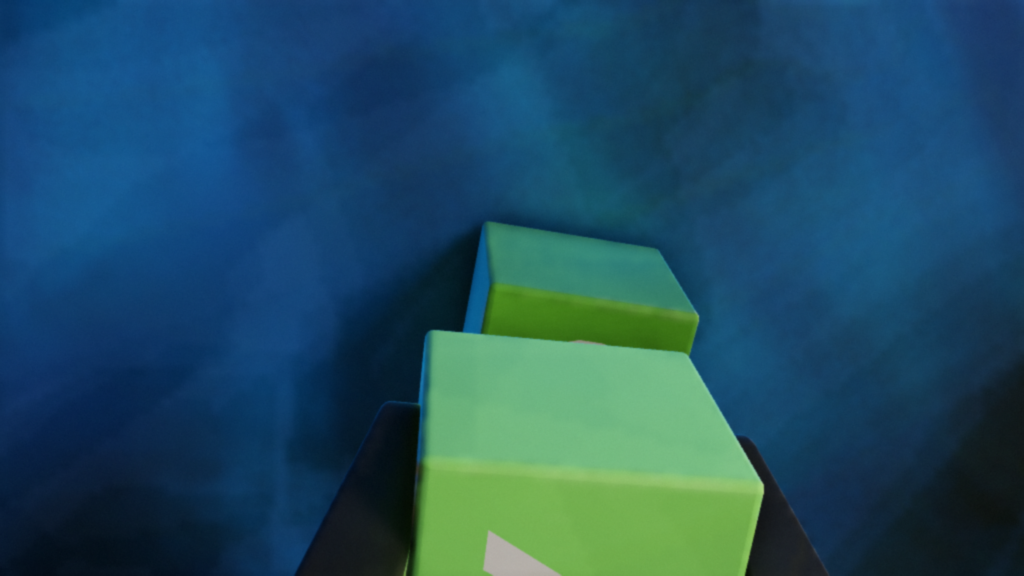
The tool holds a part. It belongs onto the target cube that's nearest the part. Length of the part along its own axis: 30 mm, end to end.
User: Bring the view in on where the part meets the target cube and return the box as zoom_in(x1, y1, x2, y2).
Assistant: zoom_in(170, 56, 690, 576)
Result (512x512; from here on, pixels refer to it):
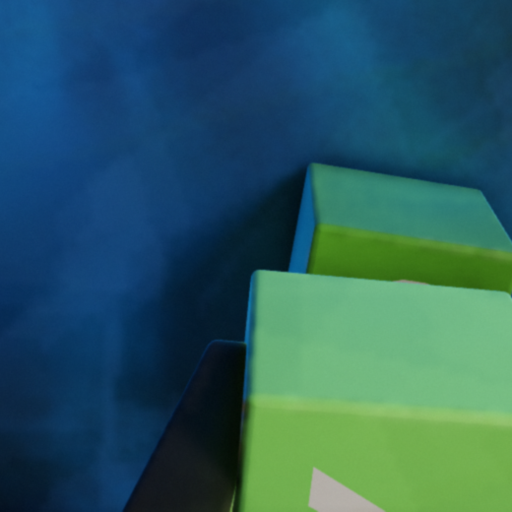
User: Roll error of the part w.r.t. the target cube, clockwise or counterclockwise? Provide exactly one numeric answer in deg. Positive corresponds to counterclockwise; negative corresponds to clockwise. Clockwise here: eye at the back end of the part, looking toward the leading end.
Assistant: 4
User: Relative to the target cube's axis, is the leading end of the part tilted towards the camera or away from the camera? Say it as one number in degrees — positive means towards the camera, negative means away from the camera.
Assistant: -2
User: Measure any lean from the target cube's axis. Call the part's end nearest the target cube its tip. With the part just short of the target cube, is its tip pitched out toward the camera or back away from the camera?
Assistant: Back away from the camera
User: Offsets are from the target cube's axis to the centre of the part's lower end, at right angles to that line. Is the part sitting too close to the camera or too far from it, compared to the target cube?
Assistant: Too close
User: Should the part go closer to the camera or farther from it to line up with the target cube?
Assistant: Farther
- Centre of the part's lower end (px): [365, 394]
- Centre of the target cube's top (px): [399, 335]
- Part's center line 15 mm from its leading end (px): [379, 464]
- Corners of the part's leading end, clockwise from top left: [251, 266], [510, 289], [468, 509], [229, 493]
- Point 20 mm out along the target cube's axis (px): [417, 408]
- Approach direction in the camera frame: [-0.06, -0.36, 0.93]
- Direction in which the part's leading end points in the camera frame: [-0.06, -0.33, 0.94]
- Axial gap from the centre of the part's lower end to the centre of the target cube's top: 25 mm
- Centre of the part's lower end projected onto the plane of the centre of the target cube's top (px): [350, 305]
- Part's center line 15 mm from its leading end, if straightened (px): [378, 468]
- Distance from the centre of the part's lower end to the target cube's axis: 9 mm
